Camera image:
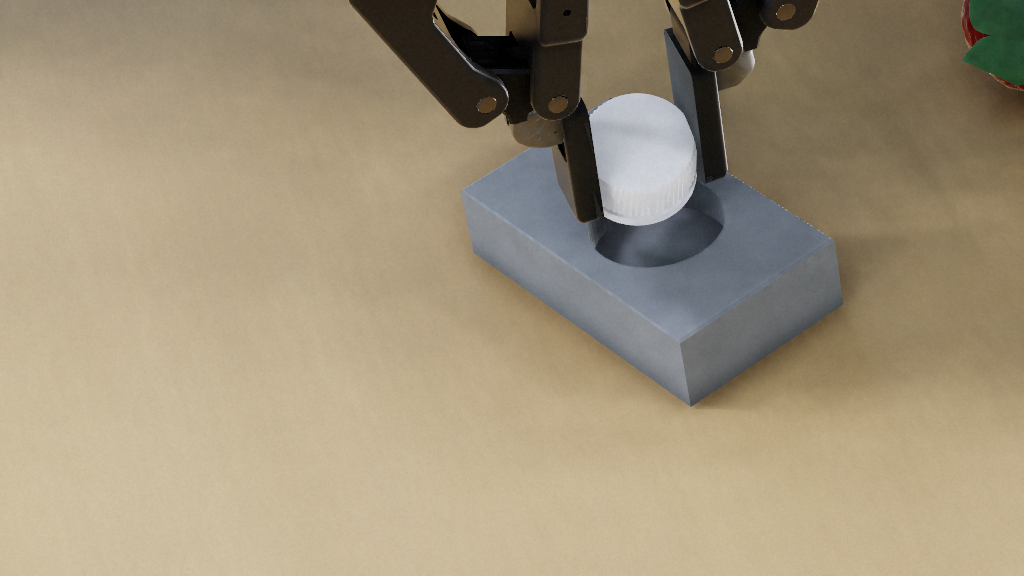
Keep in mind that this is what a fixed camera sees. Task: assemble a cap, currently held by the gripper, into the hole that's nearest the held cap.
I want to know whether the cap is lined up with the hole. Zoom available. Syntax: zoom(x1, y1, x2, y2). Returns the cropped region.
zoom(480, 30, 770, 320)
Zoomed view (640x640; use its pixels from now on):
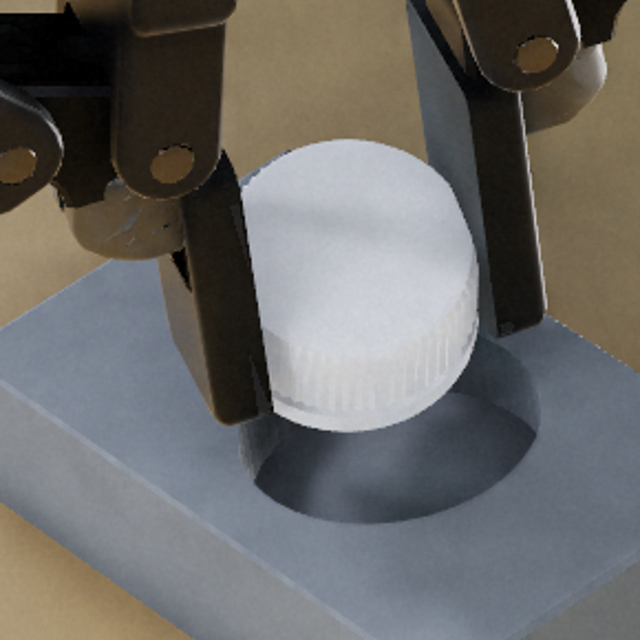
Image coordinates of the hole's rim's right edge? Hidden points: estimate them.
[540, 396]
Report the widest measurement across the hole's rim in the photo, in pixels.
306
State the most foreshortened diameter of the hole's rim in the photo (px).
193
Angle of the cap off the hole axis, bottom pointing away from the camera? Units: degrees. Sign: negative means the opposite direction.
24
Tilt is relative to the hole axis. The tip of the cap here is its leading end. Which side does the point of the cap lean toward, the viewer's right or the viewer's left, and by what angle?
The viewer's left, 6°
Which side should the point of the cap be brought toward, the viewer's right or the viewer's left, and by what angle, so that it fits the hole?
The viewer's right, 6°
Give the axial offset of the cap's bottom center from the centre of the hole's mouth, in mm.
11.7
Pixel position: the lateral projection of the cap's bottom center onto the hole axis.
[375, 347]
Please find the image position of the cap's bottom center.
[346, 315]
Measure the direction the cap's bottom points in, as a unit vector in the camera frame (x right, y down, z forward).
[0.01, 0.44, 0.90]
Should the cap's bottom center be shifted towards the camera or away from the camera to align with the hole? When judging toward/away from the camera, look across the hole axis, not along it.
towards
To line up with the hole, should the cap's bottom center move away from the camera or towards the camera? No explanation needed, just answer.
towards
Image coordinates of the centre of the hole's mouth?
[389, 423]
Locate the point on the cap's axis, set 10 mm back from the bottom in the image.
[347, 275]
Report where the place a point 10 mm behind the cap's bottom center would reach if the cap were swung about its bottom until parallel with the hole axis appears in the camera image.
[334, 249]
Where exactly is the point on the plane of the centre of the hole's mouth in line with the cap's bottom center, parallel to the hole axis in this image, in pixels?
[359, 391]
